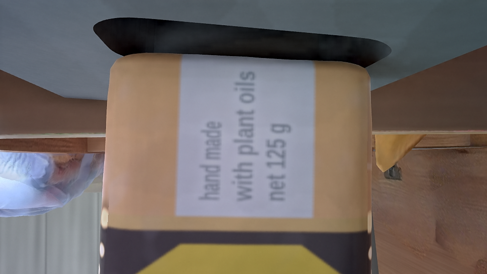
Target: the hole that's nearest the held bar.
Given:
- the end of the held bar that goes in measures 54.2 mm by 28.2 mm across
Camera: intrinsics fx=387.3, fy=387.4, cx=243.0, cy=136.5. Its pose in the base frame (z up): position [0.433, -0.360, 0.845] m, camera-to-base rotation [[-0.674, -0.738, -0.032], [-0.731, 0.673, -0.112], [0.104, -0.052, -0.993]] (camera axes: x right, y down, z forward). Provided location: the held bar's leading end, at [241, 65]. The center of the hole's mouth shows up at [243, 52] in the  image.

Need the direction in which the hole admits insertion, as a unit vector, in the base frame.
[0.70, -0.72, 0.00]
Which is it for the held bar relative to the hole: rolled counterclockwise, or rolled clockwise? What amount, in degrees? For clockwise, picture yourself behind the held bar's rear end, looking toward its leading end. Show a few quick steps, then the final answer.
Across its leading end, its midline runs from [126, 61] to [352, 69]
Matched to the hole, that would run from [125, 59] to [350, 70]
So it's rolled about 3° counterclockwise
Answer: Counterclockwise, 3 deg
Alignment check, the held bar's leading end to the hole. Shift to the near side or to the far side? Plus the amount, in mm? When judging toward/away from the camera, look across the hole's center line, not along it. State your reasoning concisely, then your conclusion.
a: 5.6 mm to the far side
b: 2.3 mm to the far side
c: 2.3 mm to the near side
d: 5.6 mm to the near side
Leading end at [241, 65], hole at [243, 52]
Gap along the axis ≈ 1.4 mm
Pushed straight in, it lands at [241, 59]
Its miss has a component of 6.9 px to the far side
Scale that way ≈ 1.24 px/mm
Offset = 6.9 / 1.24 = 5.6 mm
Answer: d
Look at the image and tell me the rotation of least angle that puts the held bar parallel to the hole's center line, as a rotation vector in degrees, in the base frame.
[0, 0, -2]
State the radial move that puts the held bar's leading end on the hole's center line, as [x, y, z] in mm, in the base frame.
[0.2, 0.2, 5.5]
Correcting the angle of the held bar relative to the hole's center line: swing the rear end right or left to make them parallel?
Left
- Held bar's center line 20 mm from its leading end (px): [239, 156]
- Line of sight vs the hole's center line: 74 deg
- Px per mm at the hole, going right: 4.8
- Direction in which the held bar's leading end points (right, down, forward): [0.02, -1.00, 0.06]
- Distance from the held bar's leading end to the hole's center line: 5.5 mm
